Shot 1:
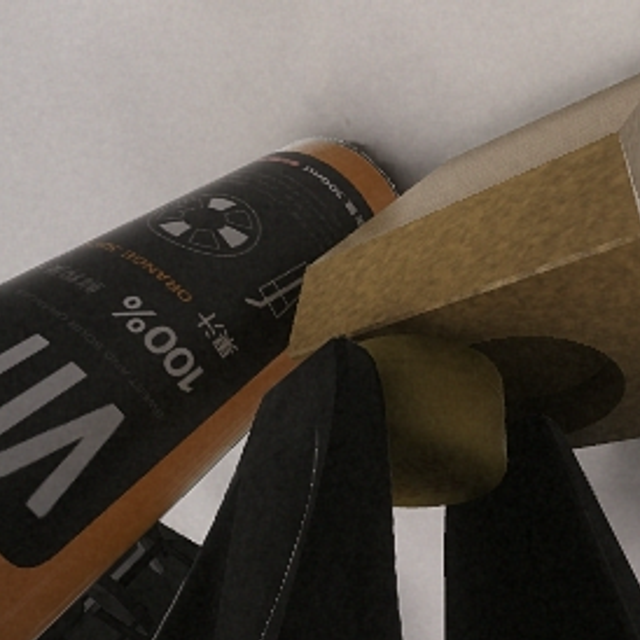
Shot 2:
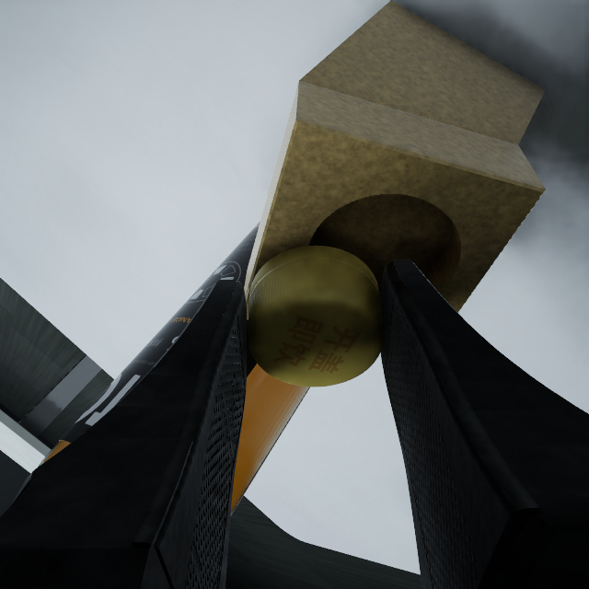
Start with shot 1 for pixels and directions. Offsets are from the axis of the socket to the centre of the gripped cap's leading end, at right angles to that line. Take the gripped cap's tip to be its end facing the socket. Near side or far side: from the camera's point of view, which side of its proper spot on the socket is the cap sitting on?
Near side

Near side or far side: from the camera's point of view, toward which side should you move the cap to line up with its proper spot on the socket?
Far side

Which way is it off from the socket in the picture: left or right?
Left

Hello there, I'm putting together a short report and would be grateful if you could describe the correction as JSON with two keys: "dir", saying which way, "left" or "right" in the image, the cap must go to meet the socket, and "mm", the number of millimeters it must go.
{"dir": "right", "mm": 19}

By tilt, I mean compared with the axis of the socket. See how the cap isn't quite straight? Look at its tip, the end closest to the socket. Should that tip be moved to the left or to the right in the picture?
Right

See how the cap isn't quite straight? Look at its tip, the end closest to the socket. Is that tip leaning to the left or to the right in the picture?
Left
